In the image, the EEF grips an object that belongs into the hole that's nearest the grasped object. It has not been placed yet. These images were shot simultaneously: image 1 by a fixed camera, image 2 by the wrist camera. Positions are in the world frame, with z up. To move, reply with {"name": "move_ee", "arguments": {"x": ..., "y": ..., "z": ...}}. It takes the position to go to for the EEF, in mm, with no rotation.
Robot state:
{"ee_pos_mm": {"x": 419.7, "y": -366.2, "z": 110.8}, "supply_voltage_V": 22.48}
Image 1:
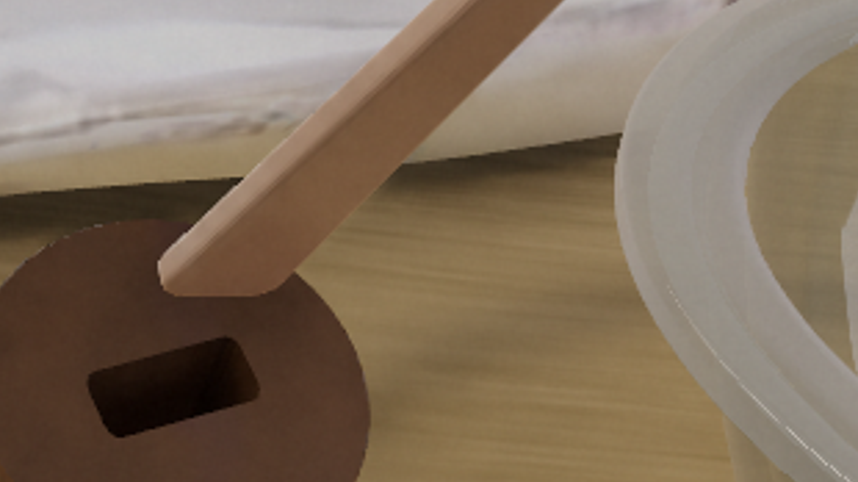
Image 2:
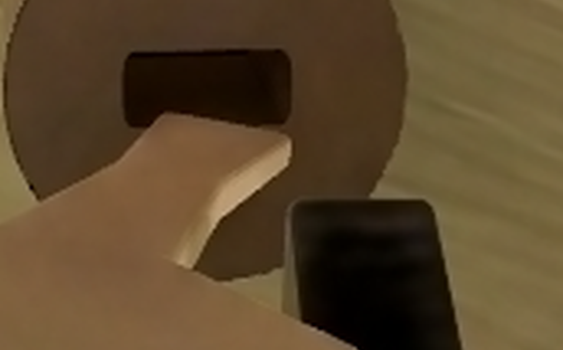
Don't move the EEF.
{"name": "move_ee", "arguments": {"x": 419.7, "y": -366.2, "z": 110.8}}
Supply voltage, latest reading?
22.48 V
